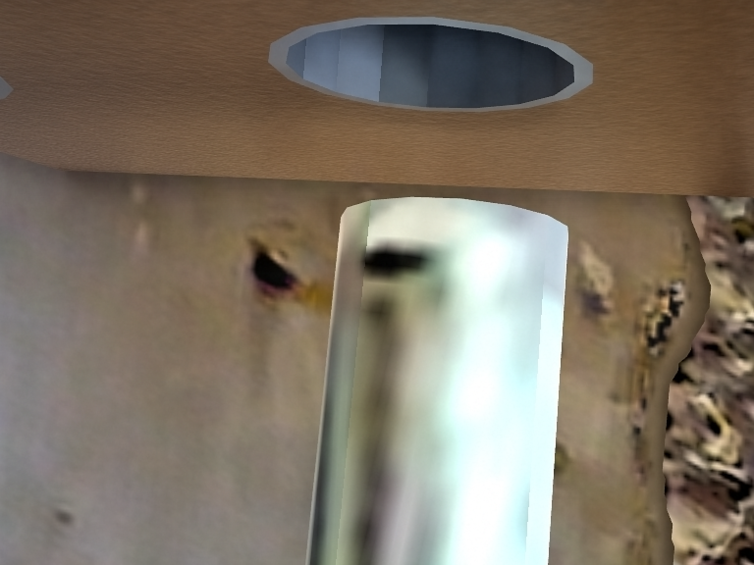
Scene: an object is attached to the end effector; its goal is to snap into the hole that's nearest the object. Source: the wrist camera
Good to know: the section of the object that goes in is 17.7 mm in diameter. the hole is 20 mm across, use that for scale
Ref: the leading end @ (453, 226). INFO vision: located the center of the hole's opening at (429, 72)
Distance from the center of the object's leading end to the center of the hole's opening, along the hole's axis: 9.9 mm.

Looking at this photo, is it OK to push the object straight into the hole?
Not yet. Tilt the object's tail end 6° away from the camera, pivoting on its leading end. Move the object 2.7 mm left and 8.1 mm toward the camera. Then push it straight in.
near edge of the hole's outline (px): (429, 24)
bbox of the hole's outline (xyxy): [286, 24, 574, 108]
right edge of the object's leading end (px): (568, 235)
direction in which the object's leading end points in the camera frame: [0.09, -0.98, 0.15]
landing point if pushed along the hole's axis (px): (462, 103)
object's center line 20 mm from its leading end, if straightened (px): (435, 480)
